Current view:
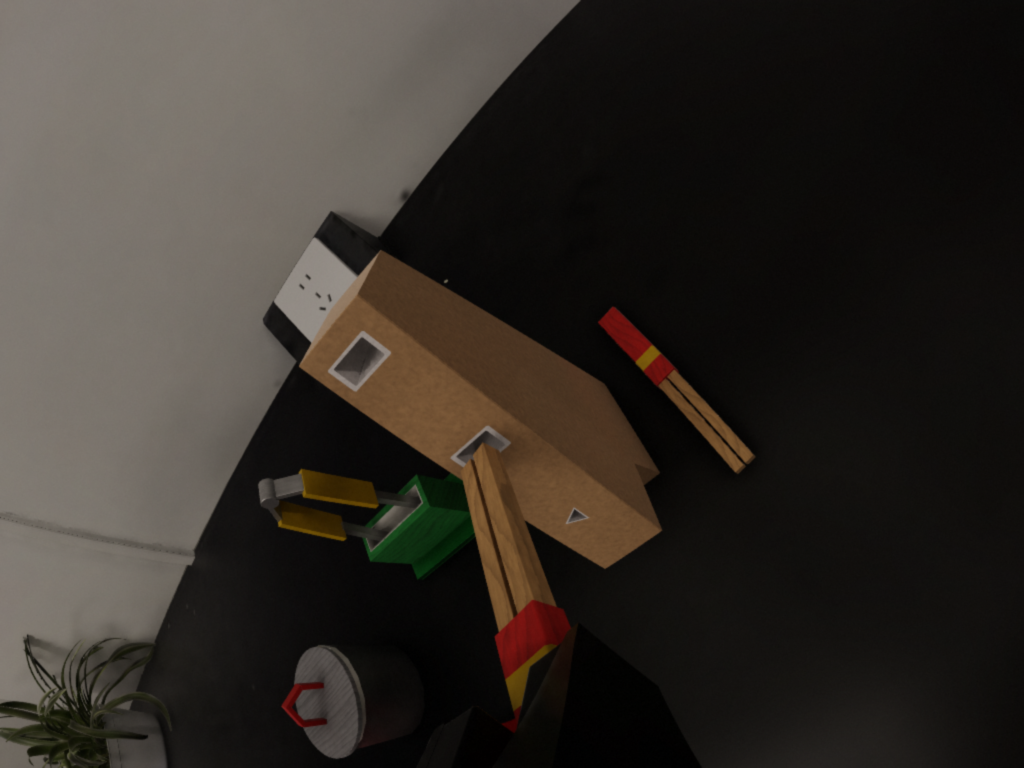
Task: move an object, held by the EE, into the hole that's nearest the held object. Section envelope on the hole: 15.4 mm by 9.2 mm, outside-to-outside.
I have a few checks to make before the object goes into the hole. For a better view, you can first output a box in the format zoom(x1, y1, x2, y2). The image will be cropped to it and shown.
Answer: zoom(370, 370, 580, 580)
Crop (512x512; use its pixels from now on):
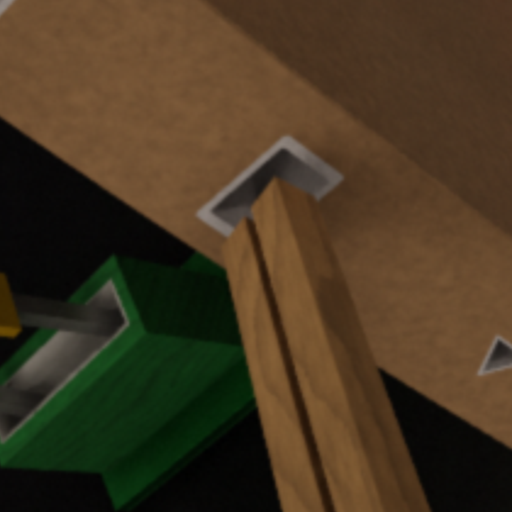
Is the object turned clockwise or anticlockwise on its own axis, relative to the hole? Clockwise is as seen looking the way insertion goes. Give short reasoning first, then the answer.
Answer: Across its leading end, its midline runs from (240, 257) to (296, 185)
Matched to the hole, that would run from (235, 254) to (300, 188)
So it's rolled about 7° anticlockwise
=> anticlockwise
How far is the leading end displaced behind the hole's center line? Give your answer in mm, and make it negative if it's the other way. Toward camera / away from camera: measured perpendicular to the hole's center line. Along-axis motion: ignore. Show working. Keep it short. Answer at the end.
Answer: Leading end at (268, 222), hole at (269, 196)
Gap along the axis ≈ 8.2 mm
Pushed straight in, it lands at (265, 184)
Its miss has a component of 12.1 px toward the viewer
Scale that way ≈ 5.53 px/mm
Offset = 12.1 / 5.53 = 2.2 mm
=> -2.2
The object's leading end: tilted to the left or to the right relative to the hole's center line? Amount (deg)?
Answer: left, 7°
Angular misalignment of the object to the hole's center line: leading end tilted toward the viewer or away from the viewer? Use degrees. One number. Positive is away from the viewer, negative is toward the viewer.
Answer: 7
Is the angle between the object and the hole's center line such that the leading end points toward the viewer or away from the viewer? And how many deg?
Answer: away, 7°
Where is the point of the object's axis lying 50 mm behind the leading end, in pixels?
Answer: (344, 481)
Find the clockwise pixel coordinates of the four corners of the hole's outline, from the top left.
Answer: (209, 211), (283, 146), (330, 181), (256, 243)
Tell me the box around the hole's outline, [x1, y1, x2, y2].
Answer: [209, 146, 330, 243]
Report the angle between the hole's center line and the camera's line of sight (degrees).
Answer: 39°
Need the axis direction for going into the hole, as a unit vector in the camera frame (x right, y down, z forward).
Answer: [-0.09, -0.52, 0.85]
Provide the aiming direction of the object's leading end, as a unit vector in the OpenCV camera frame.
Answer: [-0.21, -0.41, 0.89]
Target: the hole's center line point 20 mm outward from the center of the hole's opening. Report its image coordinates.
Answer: (275, 293)
